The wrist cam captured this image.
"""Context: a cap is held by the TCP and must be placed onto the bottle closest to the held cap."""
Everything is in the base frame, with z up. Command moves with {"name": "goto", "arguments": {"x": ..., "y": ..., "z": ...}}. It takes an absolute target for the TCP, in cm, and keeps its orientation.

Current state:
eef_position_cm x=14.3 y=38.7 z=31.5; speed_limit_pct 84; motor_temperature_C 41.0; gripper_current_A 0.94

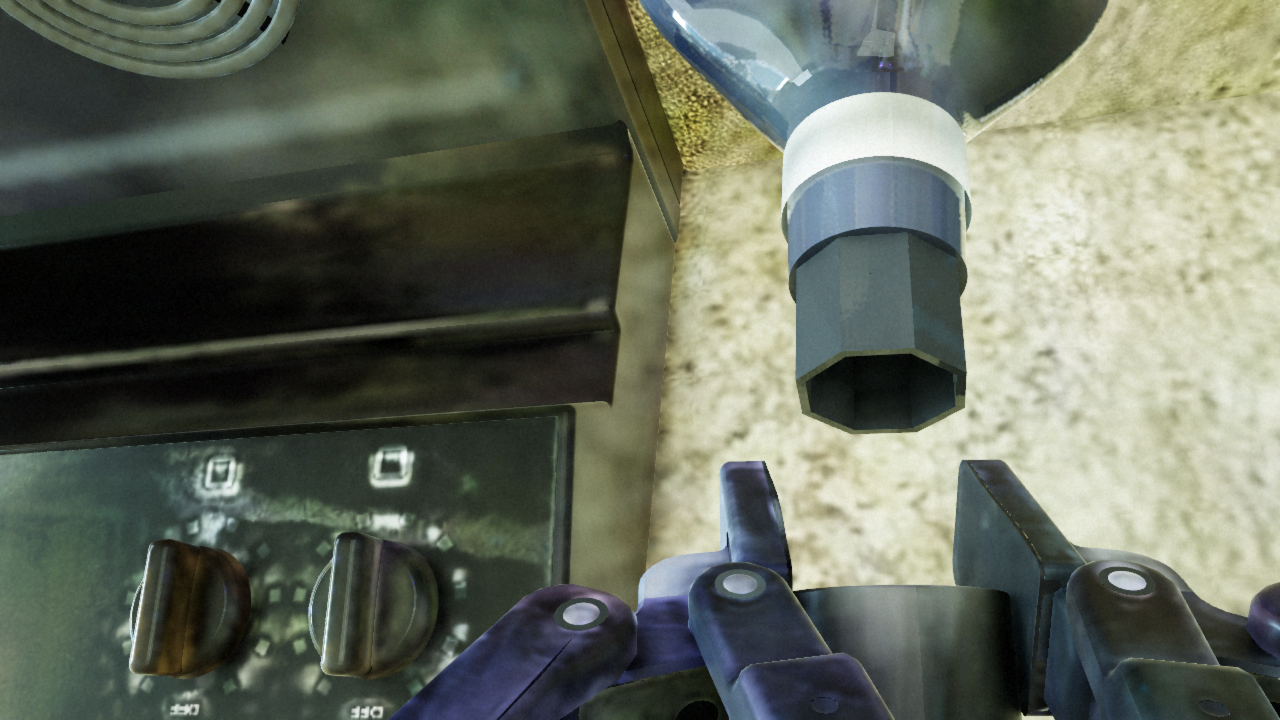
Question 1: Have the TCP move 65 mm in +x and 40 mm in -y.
{"name": "goto", "arguments": {"x": 20.8, "y": 34.7, "z": 31.5}}
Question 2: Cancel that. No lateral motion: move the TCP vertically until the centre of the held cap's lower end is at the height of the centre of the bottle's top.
{"name": "goto", "arguments": {"x": 14.3, "y": 38.7, "z": 28.4}}
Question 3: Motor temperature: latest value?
41.0 C
